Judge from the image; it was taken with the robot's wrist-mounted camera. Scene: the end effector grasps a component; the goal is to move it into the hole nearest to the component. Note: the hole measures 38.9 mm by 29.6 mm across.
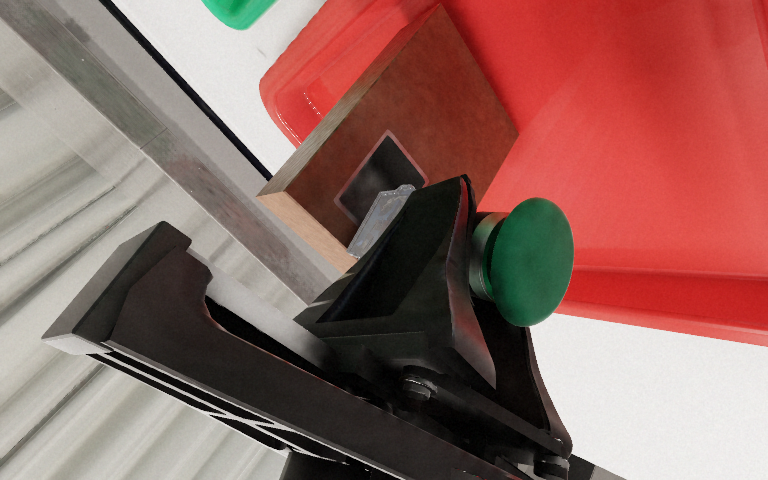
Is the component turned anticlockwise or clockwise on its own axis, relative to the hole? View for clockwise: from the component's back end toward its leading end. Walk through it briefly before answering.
Across its leading end, its midline runs from (368, 268) to (400, 209)
Matched to the hole, that would run from (365, 266) to (403, 212)
So it's rolled about 8° anticlockwise
Final answer: Anticlockwise
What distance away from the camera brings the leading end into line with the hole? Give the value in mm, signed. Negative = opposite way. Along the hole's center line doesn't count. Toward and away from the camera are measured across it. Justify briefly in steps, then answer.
Leading end at (384, 238), hole at (385, 189)
Gap along the axis ≈ 1.6 mm
Pushed straight in, it lands at (382, 238)
Its miss has a component of 5.3 px nearer to the camera
Scale that way ≈ 1.85 px/mm
Offset = 5.3 / 1.85 = 2.9 mm
Final answer: +2.9
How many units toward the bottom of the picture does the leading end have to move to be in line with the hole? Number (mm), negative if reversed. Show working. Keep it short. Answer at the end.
Leading end at (384, 238), hole at (385, 189)
Gap along the axis ≈ 1.6 mm
Pushed straight in, it lands at (382, 238)
Its miss has a component of 48.4 px toward the bottom of the picture
Scale that way ≈ 2.3 px/mm
Offset = 48.4 / 2.3 = 21.0 mm
Final answer: -21.0
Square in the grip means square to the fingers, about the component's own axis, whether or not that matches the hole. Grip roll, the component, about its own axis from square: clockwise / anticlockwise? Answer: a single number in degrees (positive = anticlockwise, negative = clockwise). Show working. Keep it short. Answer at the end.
Across its leading end, its midline runs from (368, 268) to (400, 209)
Square in the fingers, that would run from (365, 266) to (402, 211)
So it's rolled about 6° anticlockwise
Final answer: +6
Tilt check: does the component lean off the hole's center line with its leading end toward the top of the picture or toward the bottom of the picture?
Up
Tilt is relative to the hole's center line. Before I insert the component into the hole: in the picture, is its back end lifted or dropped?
Dropped
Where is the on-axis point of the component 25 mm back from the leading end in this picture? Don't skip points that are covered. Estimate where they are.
(424, 244)
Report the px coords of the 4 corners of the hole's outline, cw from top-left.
(387, 133), (426, 181), (383, 245), (337, 199)
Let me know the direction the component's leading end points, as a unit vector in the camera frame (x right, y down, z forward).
[-0.60, -0.10, 0.79]
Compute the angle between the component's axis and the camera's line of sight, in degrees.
38
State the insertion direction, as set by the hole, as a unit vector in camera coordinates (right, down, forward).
[-0.59, -0.02, 0.81]
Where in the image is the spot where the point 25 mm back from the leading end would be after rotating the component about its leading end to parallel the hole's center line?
(423, 239)
